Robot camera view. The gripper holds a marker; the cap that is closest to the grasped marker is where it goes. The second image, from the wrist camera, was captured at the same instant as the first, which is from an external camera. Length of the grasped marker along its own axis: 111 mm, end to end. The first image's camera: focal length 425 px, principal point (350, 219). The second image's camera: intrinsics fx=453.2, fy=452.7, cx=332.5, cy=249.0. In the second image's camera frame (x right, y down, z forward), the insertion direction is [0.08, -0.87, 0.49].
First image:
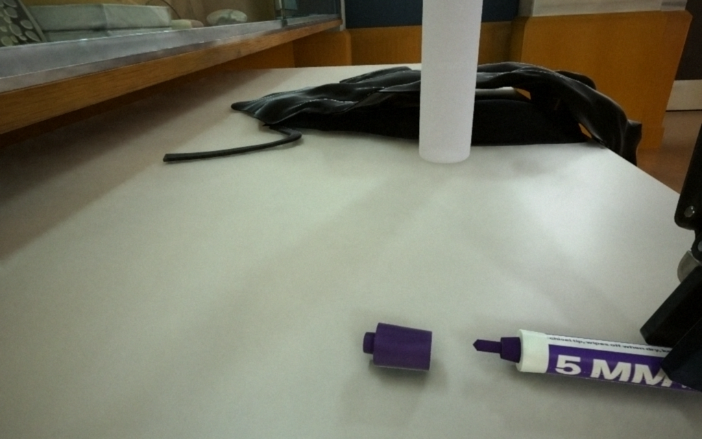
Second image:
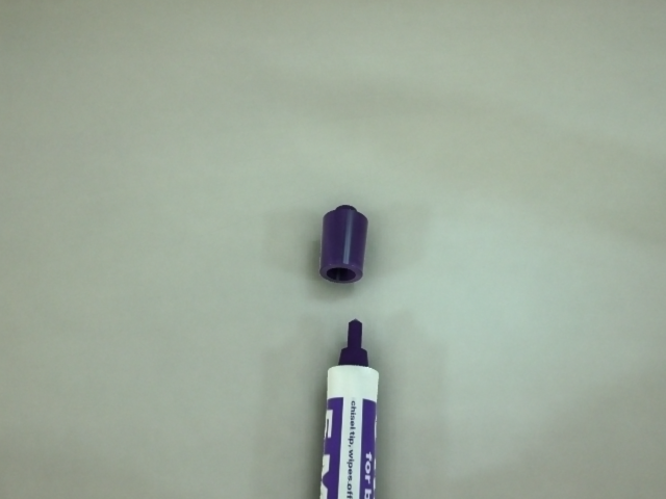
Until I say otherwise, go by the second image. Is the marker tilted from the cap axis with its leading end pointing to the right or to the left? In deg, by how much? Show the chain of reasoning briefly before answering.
Leading end at (355, 318)
50 mm back along its center line: (348, 473)
If it were straight, that would be at (346, 473)
The difference has a component of 2.5 px to the right
At about 3.3 px/mm, that's 2.5 / 3.3 = 0.8 mm
Its tail end leans asin(0.8 / 50) = 1° that way, so its leading end points to the left
Answer: left, 1 degree
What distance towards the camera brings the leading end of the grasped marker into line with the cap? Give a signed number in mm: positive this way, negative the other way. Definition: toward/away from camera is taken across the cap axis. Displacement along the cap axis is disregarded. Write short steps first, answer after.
The second image: leading end at (355, 318), cap at (340, 274)
The first image: leading end at (472, 344), cap at (431, 351)
Let g be the gap along the axis, d the offset away from the second image's camera, and s the offset to the right in the second image
s ≈ 6.5 mm
In the second image it looks 15.2 mm out along the axis: 0.9 g + 0.44 d - 0.01 s = 15.2
In the first image it looks -5.0 mm across the axis (down is positive): 0.73 d - 0.69 s = -5.0
Solving: g = 17.3 mm, d = -0.7 mm
Answer: -0.7
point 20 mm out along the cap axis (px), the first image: (479, 357)
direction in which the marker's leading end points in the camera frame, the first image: [-0.98, -0.07, 0.19]
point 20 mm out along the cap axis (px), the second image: (336, 324)
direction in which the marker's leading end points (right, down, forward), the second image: [0.07, -0.87, 0.49]
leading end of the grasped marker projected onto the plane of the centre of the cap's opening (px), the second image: (358, 274)
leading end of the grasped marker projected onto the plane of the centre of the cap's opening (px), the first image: (431, 339)
